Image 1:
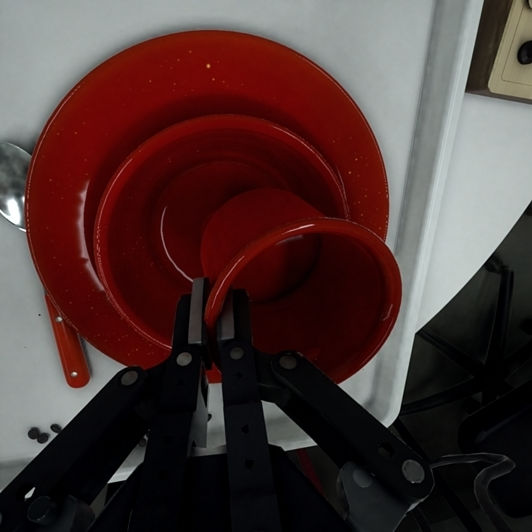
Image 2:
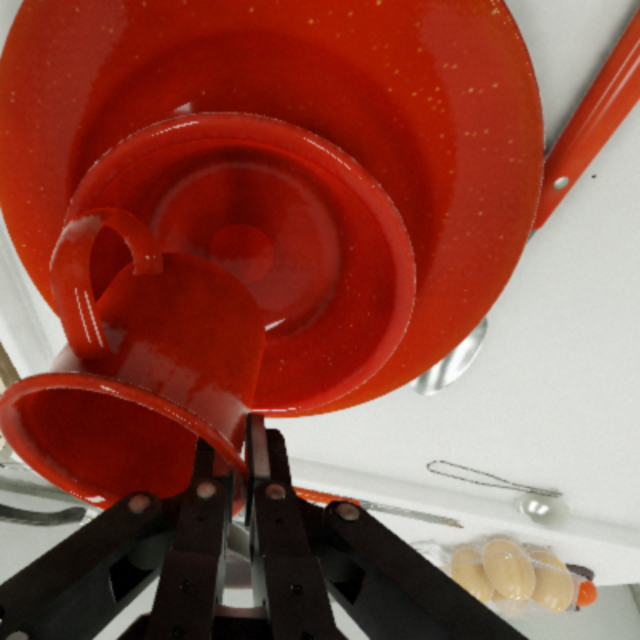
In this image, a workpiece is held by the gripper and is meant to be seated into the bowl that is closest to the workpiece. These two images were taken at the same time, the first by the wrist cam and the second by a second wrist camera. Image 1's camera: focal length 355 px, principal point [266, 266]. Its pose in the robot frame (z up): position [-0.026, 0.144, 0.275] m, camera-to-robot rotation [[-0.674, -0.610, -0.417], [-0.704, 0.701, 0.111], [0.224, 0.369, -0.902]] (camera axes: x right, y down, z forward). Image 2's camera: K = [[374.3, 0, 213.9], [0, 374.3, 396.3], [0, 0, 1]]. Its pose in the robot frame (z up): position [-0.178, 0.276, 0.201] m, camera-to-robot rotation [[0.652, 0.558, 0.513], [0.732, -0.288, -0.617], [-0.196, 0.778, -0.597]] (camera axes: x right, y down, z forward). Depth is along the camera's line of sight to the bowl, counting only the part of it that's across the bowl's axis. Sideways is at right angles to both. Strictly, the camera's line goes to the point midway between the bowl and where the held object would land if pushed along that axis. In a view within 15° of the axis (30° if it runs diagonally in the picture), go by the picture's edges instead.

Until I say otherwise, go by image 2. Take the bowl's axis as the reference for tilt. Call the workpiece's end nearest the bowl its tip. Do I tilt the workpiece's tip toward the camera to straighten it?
Yes.

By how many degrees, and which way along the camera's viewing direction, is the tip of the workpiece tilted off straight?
3° away from the camera

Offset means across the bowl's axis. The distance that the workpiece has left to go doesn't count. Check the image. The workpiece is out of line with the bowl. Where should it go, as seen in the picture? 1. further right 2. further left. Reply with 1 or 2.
1

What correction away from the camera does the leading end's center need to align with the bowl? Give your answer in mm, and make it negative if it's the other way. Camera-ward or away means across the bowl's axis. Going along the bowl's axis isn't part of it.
-7.3

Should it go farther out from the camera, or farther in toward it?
Farther in toward the camera, 7.3 mm.

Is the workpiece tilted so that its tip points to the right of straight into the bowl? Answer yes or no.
yes

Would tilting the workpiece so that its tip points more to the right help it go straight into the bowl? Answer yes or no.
no
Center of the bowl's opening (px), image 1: [232, 253]
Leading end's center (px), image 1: [262, 249]
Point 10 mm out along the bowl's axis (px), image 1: [235, 258]
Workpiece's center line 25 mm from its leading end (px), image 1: [273, 265]
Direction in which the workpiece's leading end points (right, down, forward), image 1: [-0.26, -0.42, 0.87]
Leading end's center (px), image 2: [186, 326]
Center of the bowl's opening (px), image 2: [225, 319]
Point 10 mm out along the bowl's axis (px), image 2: [222, 333]
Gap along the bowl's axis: 5.9 mm
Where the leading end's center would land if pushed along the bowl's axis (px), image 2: [189, 318]
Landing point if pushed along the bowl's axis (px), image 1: [260, 246]

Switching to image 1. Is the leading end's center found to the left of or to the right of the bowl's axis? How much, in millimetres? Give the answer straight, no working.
18.1 mm right

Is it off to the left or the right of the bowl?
right
